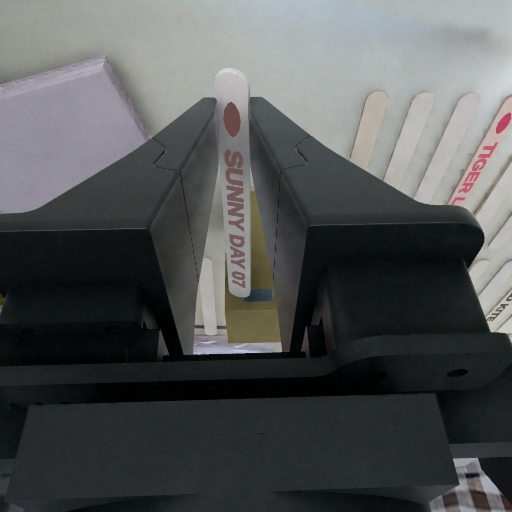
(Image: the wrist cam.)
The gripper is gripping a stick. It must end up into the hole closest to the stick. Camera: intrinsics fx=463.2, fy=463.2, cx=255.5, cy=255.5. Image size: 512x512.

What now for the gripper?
Roll the stick 14 degrees counterclockwise, as seen from its tail end. Move the stick 7.9 mm right. Then slide it straight in.
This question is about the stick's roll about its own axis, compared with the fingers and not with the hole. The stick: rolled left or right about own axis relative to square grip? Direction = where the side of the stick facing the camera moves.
Left
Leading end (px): (239, 295)
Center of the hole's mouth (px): (257, 295)
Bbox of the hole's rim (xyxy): [241, 289, 272, 301]
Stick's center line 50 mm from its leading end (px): (237, 225)
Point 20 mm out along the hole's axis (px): (257, 271)
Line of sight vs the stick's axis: 31 degrees
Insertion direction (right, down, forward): [0.00, 0.58, 0.81]
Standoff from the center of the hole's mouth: 0.4 mm
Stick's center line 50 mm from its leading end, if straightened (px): (236, 226)
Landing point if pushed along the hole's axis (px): (240, 295)
